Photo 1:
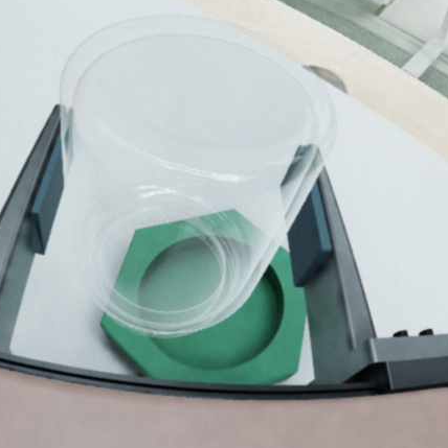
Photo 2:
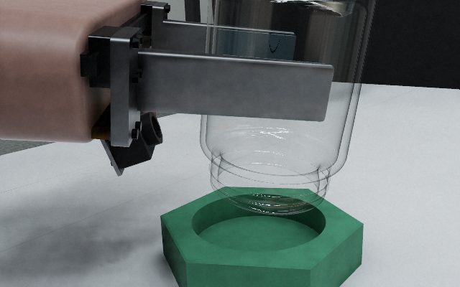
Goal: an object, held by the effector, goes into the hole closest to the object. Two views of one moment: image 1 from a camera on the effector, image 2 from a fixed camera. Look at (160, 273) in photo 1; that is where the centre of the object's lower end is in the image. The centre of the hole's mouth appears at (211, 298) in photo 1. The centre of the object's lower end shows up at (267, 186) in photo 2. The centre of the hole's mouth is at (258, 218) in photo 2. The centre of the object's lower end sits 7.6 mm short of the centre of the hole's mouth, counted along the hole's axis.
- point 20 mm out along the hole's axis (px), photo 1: (216, 281)
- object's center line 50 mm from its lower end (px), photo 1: (177, 201)
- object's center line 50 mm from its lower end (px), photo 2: (279, 96)
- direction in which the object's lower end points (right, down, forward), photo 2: [-0.09, 0.93, 0.36]
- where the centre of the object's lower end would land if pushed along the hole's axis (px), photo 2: (267, 199)
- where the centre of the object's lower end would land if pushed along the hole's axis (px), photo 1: (160, 280)
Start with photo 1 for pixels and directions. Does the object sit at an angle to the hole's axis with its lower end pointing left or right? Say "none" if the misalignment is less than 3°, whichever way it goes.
left
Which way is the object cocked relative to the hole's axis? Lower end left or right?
left
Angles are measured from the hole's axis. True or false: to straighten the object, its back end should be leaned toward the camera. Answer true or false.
true
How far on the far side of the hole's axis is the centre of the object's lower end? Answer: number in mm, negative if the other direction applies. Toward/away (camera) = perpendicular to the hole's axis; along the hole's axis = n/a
6
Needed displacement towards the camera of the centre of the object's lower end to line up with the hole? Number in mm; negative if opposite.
6
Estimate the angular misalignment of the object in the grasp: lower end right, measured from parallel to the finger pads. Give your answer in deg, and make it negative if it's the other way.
1
